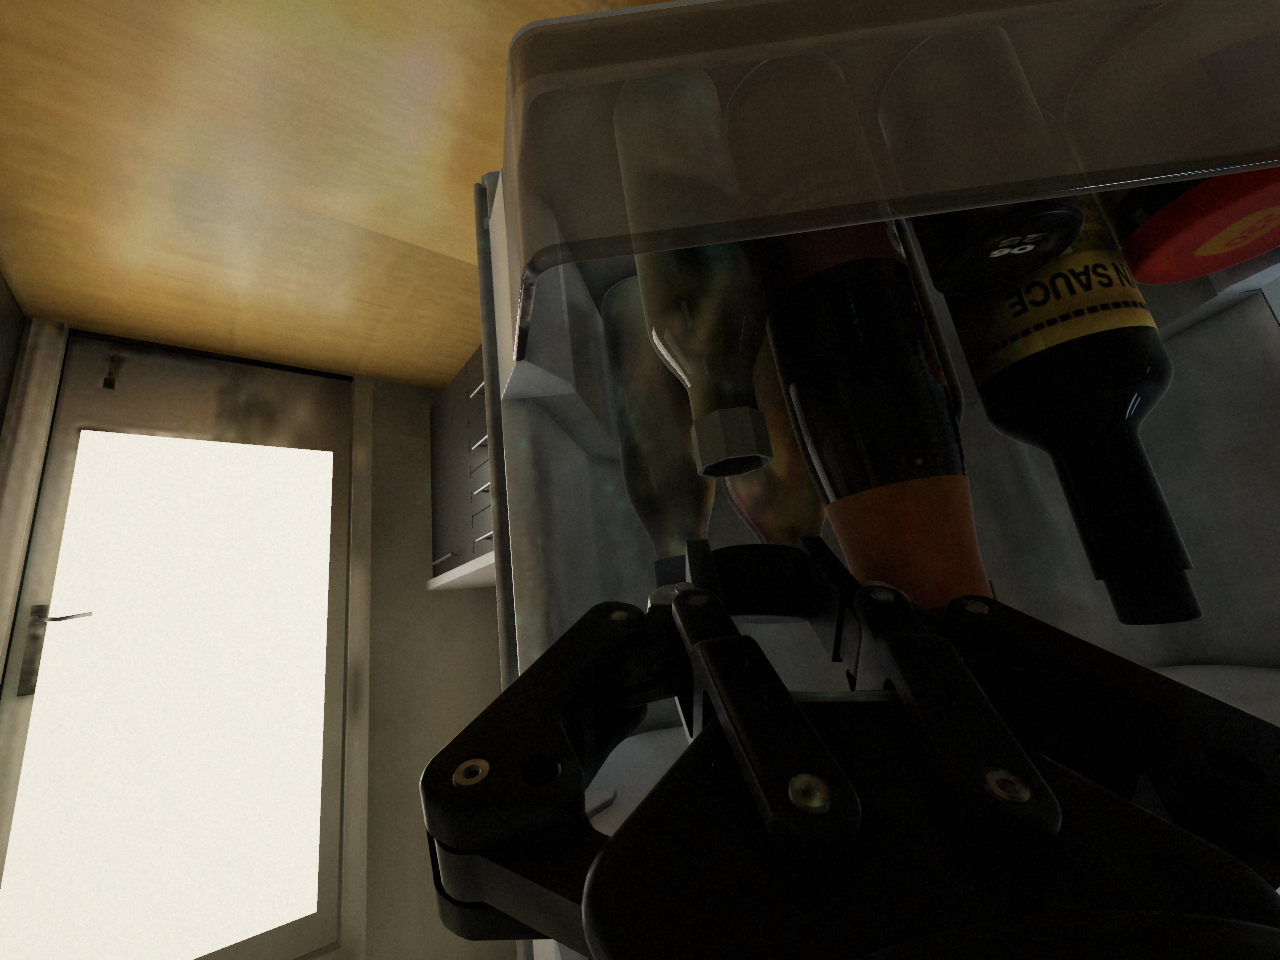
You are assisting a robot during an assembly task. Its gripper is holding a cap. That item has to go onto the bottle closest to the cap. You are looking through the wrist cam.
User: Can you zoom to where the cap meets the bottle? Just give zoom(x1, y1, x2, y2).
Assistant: zoom(600, 440, 900, 740)
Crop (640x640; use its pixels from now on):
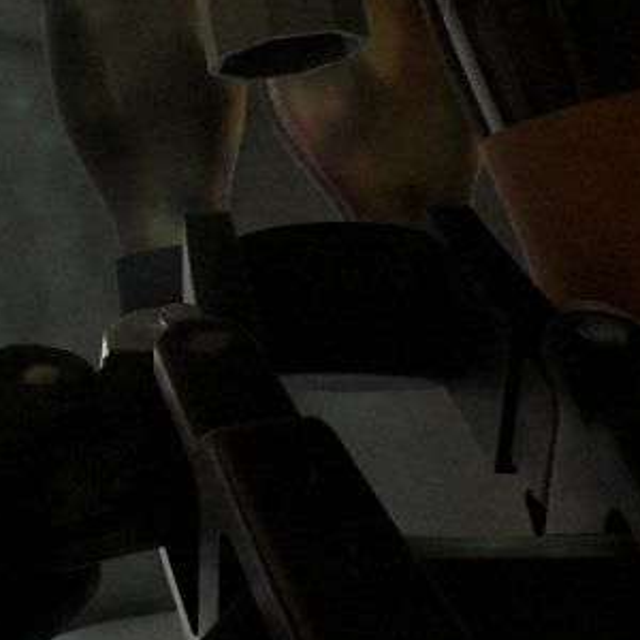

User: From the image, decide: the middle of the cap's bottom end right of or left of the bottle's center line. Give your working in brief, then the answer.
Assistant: Leading end at (335, 243), bottle at (287, 58)
Gap along the axis ≈ 30.0 mm
Pushed straight on, it lands at (296, 50)
Its miss has a component of 10.3 px right
Scale that way ≈ 6.53 px/mm
Offset = 10.3 / 6.53 = 1.6 mm
=> Right

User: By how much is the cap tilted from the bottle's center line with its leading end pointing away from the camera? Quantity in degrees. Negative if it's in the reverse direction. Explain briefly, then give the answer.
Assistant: If it were straight, the cap would be seen about 85° from end-on
It's seen about 78° from end-on
Its back end leans 85 - 78 = 7° toward the camera, so its leading end points away from the camera
=> 7

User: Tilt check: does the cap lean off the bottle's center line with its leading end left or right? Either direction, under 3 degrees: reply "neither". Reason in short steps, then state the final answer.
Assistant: Leading end at (335, 243)
20 mm back along its center line: (342, 384)
If it were straight, that would be at (363, 383)
The difference has a component of 21.4 px left
At about 7.2 px/mm, that's 21.4 / 7.2 = 3.0 mm
Its back end leans asin(3.0 / 20) = 9° that way, so its leading end points right
=> Right

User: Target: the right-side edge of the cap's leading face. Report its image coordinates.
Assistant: (446, 241)

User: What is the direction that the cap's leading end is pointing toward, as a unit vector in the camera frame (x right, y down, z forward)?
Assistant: [0.03, -0.94, 0.34]

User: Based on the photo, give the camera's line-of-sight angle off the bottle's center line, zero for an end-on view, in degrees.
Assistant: 75 degrees
